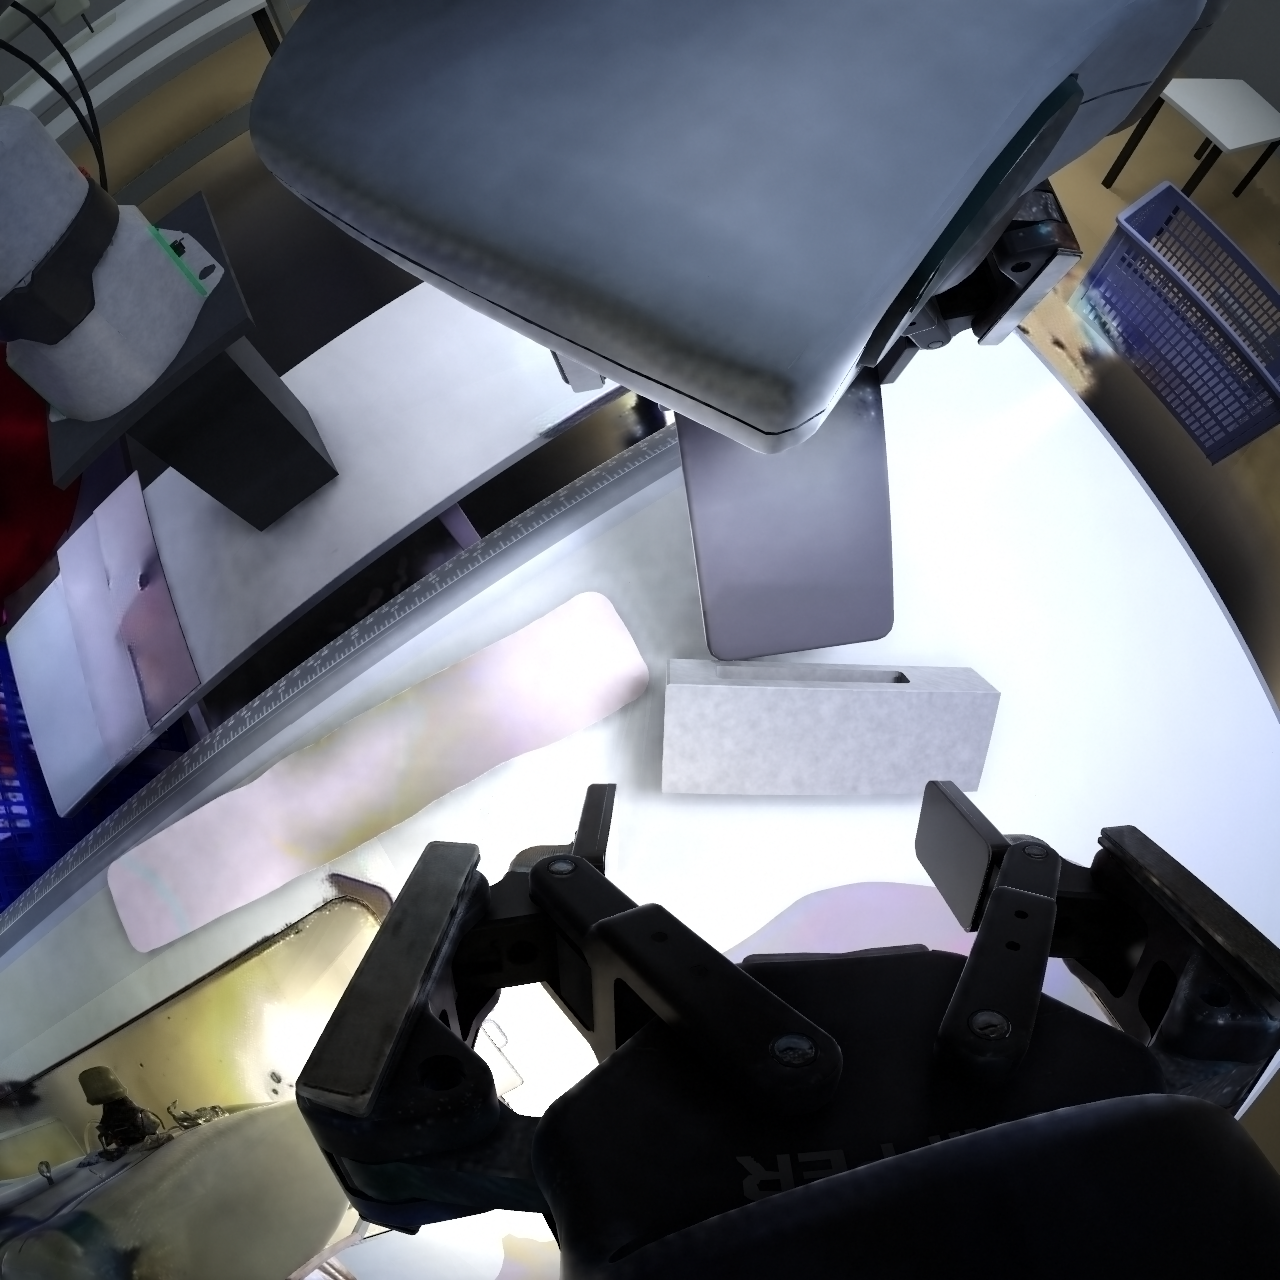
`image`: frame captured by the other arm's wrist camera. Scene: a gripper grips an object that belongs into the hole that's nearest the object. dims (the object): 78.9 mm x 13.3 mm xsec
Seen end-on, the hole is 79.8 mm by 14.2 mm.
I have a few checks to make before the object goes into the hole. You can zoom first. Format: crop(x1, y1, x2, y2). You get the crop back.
crop(590, 320, 970, 700)
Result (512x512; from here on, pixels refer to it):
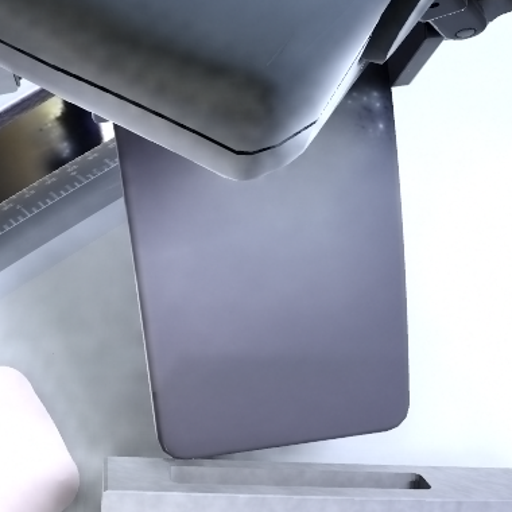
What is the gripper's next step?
Tilt the object's tail end 9° right and 7° away from the camera, pivoting on its leading end. Move the object 6 mm right and 14 mm towards the camera. Then push it straight in.
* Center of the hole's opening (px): x=302, y=478
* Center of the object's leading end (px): x=285, y=439
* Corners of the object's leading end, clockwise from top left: x=169, y=447, x=388, y=416, x=401, y=431, x=172, y=464
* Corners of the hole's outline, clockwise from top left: x=167, y=465, x=418, y=472, x=434, y=489, x=170, y=482
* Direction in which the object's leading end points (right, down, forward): [0.15, 0.92, 0.37]
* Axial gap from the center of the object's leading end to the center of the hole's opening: 7 mm
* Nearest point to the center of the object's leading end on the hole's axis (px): x=304, y=456
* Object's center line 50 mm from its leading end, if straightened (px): x=299, y=278
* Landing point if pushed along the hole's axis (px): x=283, y=460
